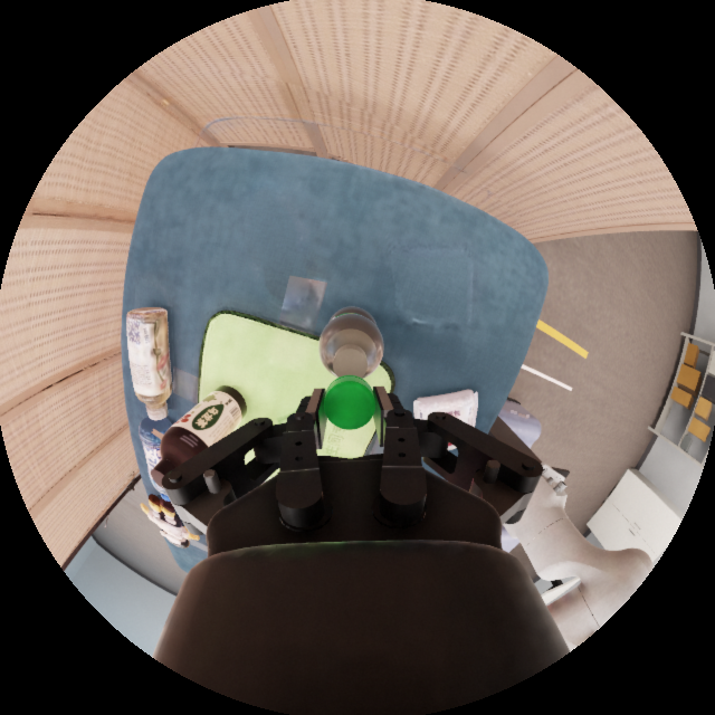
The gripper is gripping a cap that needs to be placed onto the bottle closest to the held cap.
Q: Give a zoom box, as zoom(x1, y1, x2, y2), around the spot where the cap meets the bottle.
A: zoom(280, 310, 400, 430)
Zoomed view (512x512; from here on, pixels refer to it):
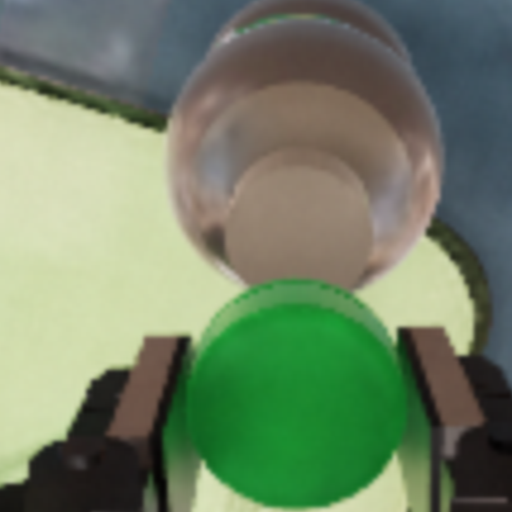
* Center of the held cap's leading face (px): (296, 376)
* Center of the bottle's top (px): (298, 239)
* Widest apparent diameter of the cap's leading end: 206 px
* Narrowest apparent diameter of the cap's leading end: 193 px
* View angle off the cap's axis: 17°
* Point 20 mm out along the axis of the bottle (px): (296, 279)
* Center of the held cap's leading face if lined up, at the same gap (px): (295, 305)
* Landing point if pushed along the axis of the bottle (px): (299, 300)
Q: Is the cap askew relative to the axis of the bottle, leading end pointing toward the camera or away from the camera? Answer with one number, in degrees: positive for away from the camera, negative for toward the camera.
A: 9
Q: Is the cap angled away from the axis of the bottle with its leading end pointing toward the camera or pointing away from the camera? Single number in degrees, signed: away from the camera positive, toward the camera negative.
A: 9
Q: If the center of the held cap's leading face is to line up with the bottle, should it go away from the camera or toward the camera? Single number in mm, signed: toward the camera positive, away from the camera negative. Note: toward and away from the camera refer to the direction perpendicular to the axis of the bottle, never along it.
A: 11.5
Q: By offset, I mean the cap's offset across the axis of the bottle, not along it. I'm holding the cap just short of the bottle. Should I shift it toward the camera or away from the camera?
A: I should shift it toward the camera.
